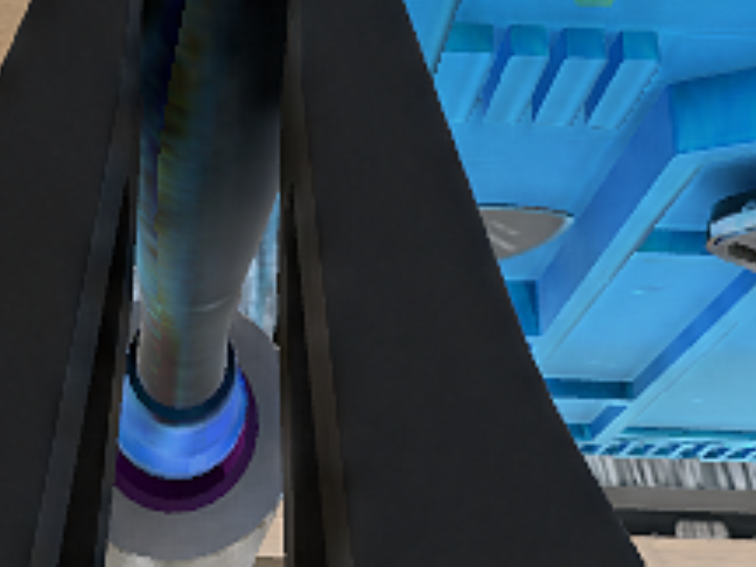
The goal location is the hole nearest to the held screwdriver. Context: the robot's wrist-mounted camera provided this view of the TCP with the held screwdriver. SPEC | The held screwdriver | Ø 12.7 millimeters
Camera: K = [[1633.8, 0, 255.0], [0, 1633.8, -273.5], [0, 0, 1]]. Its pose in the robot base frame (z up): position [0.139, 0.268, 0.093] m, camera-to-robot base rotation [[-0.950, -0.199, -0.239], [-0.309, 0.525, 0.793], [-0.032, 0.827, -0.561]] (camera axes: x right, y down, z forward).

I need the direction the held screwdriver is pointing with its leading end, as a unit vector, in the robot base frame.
[-0.24, 0.96, 0.10]
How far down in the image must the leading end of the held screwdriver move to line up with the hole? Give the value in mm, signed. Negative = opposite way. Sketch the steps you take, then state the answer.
Leading end at (176, 408), hole at (175, 421)
Gap along the axis ≈ 7.6 mm
Pushed straight in, it lands at (174, 425)
Its miss has a component of 3.3 px down in the image
Scale that way ≈ 11.03 px/mm
Offset = 3.3 / 11.03 = 0.3 mm
Final answer: -0.3
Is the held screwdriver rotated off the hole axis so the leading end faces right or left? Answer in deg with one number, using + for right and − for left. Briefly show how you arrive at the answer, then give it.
Leading end at (176, 408)
50 mm back along its center line: (201, 178)
If it were straight, that would be at (193, 250)
The difference has a component of 6.1 px right
At about 14.58 px/mm, that's 6.1 / 14.58 = 0.4 mm
Its rear end leans asin(0.4 / 50) = 0° that way
Final answer: 0
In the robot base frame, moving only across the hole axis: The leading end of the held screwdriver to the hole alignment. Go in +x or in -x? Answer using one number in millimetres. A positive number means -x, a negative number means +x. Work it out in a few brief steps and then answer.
Move right ≈ 0.1 mm, along [-0.97, -0.25, -0.03]
Move down in the image ≈ -0.3 mm, along [-0.03, -0.01, 1.00]
x: 0.1 × -0.97 + -0.3 × -0.03 = -0.1 mm
Final answer: 0.1
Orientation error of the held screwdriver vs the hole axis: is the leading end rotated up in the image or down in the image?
Down
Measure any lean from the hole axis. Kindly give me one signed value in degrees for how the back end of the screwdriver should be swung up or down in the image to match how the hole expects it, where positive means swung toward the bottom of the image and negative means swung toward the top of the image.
+6°
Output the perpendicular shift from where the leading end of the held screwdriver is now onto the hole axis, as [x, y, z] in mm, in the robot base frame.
[-0.1, 0.0, -0.3]
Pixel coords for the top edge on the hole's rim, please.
(177, 347)
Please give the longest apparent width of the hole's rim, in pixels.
153 px
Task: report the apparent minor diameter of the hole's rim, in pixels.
143 px
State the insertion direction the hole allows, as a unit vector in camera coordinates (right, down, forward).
[-0.06, 0.56, 0.83]
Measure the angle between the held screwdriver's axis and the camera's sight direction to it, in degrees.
17 degrees
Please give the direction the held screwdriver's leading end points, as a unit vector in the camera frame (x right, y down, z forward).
[-0.07, 0.64, 0.77]
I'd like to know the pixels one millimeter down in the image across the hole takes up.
11.0
